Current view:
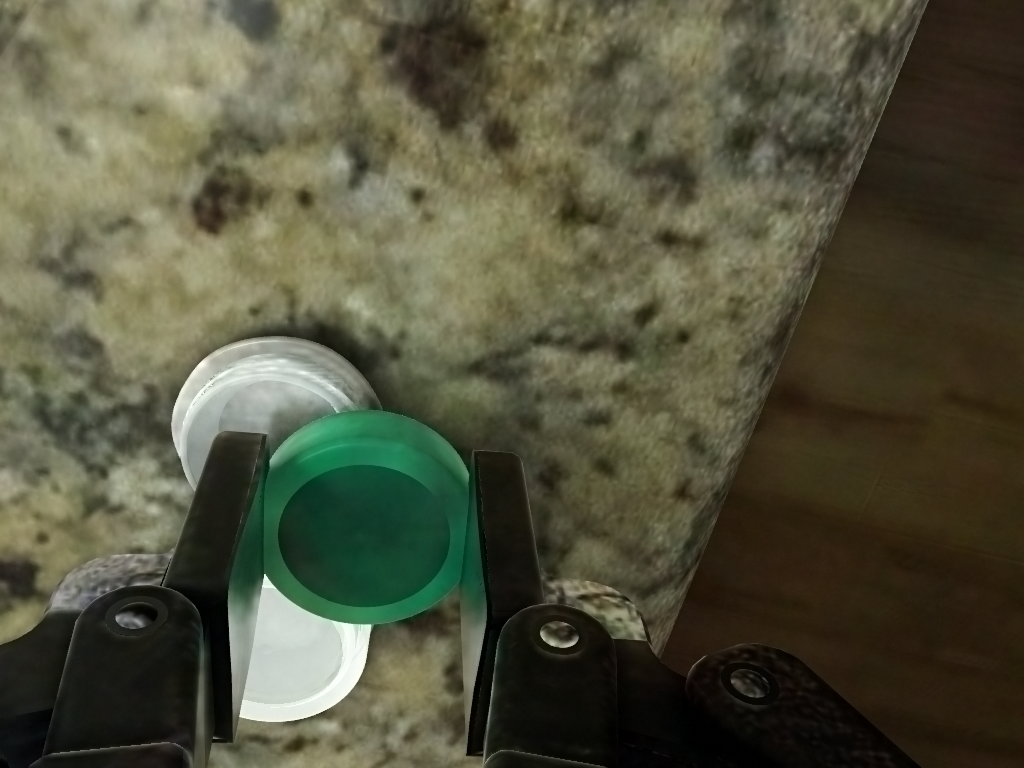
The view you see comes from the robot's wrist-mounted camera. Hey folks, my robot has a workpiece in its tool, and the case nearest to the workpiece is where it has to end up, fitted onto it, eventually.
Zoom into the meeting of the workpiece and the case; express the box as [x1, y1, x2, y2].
[120, 218, 670, 768]
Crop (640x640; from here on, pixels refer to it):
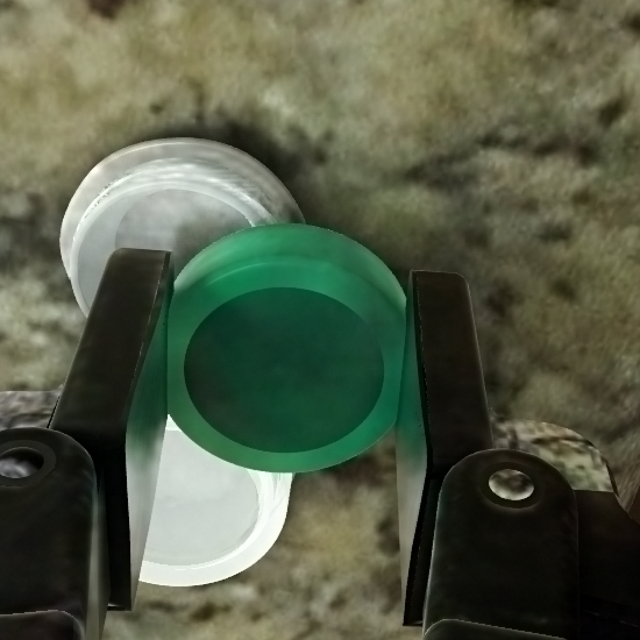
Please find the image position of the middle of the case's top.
(178, 278)
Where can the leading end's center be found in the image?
(288, 331)
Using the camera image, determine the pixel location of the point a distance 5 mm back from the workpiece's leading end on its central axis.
(286, 353)
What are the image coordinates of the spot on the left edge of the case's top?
(69, 251)
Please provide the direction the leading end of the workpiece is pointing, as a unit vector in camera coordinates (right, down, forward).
[-0.07, -0.44, 0.89]
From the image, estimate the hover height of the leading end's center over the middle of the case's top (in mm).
2 mm
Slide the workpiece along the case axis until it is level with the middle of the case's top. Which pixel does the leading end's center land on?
(289, 324)
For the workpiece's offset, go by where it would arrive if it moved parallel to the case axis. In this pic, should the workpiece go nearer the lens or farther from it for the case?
Nearer
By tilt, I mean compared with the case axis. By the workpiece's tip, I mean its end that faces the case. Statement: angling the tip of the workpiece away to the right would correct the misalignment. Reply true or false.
true
